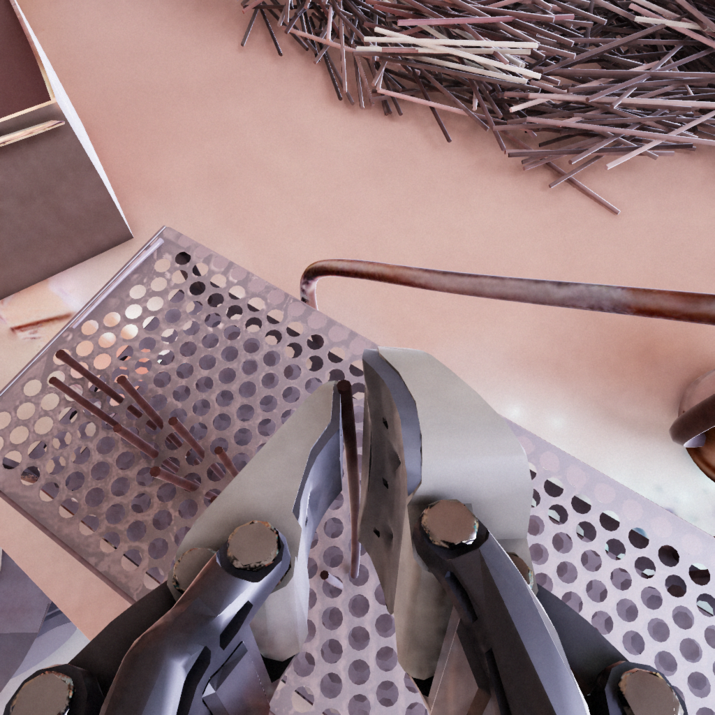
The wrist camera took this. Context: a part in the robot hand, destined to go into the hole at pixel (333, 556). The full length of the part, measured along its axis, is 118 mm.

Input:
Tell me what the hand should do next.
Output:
Tilt the part's upper end 16 degrees toward the bottom of the picture, pivoting on its lower end. Move the part 8.5 mm left and 6.8 mm toward the top of the picture. Then slide it straight in.
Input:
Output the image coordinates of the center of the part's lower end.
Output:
(354, 575)
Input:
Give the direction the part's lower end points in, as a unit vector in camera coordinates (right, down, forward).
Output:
[0.01, 0.65, 0.76]
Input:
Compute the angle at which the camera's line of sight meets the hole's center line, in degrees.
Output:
6
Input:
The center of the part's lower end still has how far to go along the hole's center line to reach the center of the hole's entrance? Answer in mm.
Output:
Can't tell exactly from nearly end-on: about 1 to 24 mm. A side view would help.
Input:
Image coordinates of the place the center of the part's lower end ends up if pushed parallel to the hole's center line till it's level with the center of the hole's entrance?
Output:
(354, 575)
